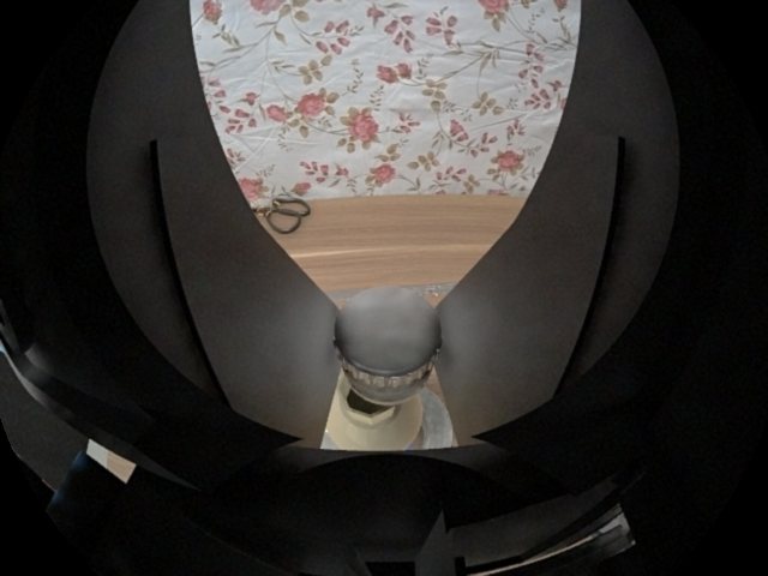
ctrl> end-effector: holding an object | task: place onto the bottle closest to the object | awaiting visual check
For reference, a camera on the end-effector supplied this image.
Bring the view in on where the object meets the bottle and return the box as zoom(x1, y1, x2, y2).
zoom(300, 280, 460, 440)
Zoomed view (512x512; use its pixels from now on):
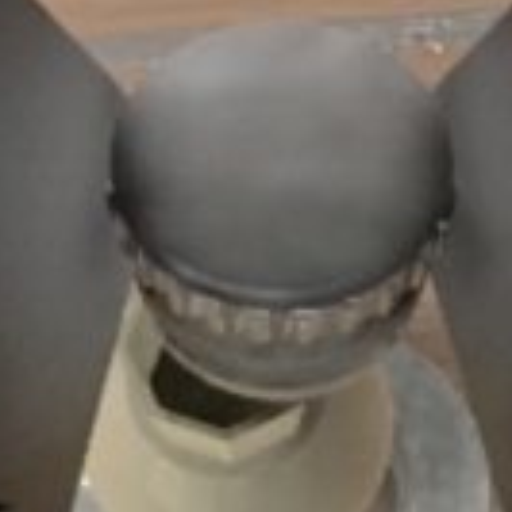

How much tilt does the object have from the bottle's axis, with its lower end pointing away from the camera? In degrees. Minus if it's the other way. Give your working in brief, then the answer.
If it were straight, the object would be seen about 19° from end-on
It's seen about 24° from end-on
Its rear end leans 24 - 19 = 5° further from the camera, so its lower end points nearer to the camera
Final answer: -5

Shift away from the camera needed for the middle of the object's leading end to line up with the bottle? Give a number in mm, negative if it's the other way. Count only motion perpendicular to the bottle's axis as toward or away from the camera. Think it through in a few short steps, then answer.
Lower end at (280, 271), bottle at (220, 339)
Gap along the axis ≈ 14.6 mm
Pushed straight on, it lands at (280, 305)
Its miss has a component of 28.6 px further from the camera
Scale that way ≈ 7.05 px/mm
Offset = 28.6 / 7.05 = 4.1 mm
Final answer: -4.1

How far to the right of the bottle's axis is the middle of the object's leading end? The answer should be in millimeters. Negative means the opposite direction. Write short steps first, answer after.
Lower end at (280, 271), bottle at (220, 339)
Gap along the axis ≈ 14.6 mm
Pushed straight on, it lands at (280, 305)
Its miss has a component of 62.1 px to the right
Scale that way ≈ 7.5 px/mm
Offset = 62.1 / 7.5 = 8.3 mm
Final answer: +8.3

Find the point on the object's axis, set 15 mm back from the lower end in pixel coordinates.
(281, 214)

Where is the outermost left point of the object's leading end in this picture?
(143, 281)

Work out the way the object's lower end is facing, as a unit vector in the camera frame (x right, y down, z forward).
[0.01, 0.64, 0.77]

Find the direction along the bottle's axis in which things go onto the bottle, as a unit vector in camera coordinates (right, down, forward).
[0.00, 0.57, 0.82]

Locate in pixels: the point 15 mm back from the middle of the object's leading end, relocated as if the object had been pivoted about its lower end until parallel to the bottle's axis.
(281, 225)

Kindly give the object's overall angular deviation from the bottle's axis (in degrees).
5
